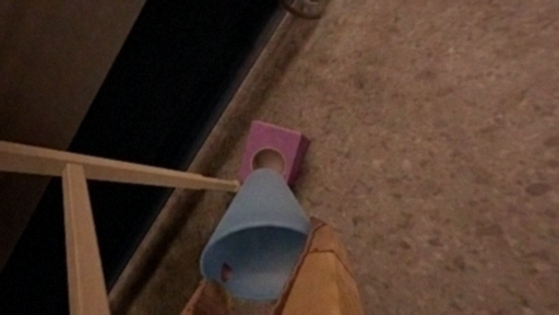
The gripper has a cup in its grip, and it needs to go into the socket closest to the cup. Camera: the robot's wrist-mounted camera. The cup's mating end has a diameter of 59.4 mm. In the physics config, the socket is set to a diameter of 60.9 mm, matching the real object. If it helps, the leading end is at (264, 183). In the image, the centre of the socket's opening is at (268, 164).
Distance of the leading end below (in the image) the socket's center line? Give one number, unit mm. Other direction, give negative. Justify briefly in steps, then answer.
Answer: Leading end at (264, 183), socket at (268, 164)
Gap along the axis ≈ 143.7 mm
Pushed straight in, it lands at (276, 157)
Its miss has a component of 7.9 px toward the top of the picture
Scale that way ≈ 0.54 px/mm
Offset = 7.9 / 0.54 = 14.6 mm
Answer: -14.6
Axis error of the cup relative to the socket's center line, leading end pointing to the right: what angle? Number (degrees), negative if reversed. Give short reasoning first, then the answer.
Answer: Leading end at (264, 183)
50 mm back along its center line: (264, 219)
If it were straight, that would be at (256, 204)
The difference has a component of 7.8 px to the right
At about 1.18 px/mm, that's 7.8 / 1.18 = 6.6 mm
Its rear end leans asin(6.6 / 50) = 8° that way, so its leading end points to the left
Answer: -8
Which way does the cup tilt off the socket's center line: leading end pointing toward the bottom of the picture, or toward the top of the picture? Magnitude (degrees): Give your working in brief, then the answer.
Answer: Leading end at (264, 183)
50 mm back along its center line: (264, 219)
If it were straight, that would be at (256, 204)
The difference has a component of 16.3 px toward the bottom of the picture
At about 1.1 px/mm, that's 16.3 / 1.1 = 14.8 mm
Its rear end leans asin(14.8 / 50) = 17° that way, so its leading end points toward the top of the picture
Answer: up, 17 degrees
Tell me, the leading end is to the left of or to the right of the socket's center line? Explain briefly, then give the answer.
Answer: Leading end at (264, 183), socket at (268, 164)
Gap along the axis ≈ 143.7 mm
Pushed straight in, it lands at (276, 157)
Its miss has a component of 7.8 px to the right
Scale that way ≈ 0.55 px/mm
Offset = 7.8 / 0.55 = 14.2 mm
Answer: right
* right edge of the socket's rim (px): (285, 165)
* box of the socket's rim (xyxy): [251, 148, 285, 180]
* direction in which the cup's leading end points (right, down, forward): [-0.07, -0.48, 0.87]
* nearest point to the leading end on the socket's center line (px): (252, 196)
